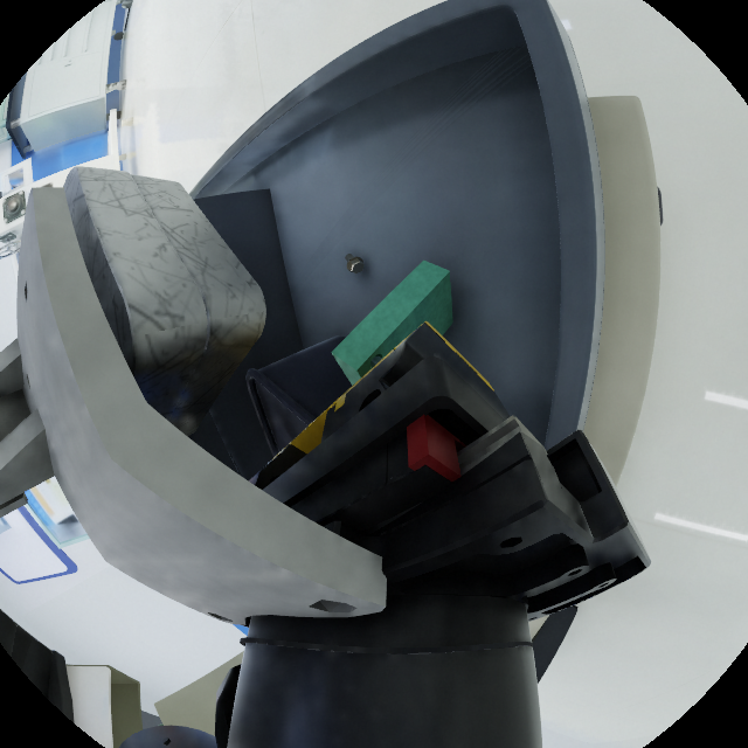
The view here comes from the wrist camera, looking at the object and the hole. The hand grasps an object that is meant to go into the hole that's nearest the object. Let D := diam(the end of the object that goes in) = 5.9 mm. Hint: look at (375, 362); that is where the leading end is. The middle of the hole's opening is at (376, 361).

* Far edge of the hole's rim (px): (380, 364)
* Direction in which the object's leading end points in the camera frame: [-0.63, -0.46, 0.63]
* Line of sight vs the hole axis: 60 deg
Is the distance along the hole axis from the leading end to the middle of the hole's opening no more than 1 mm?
Yes
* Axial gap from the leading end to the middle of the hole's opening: 0.7 mm
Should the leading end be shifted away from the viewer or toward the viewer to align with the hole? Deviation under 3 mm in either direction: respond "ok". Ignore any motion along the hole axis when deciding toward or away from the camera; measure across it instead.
ok
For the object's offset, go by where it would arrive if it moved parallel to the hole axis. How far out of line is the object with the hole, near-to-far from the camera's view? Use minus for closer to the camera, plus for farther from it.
-1.8 mm
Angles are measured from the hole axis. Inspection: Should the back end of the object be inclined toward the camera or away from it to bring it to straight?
The back end should be inclined 10° away from the camera.
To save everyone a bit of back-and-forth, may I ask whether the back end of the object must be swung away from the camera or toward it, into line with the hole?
Away
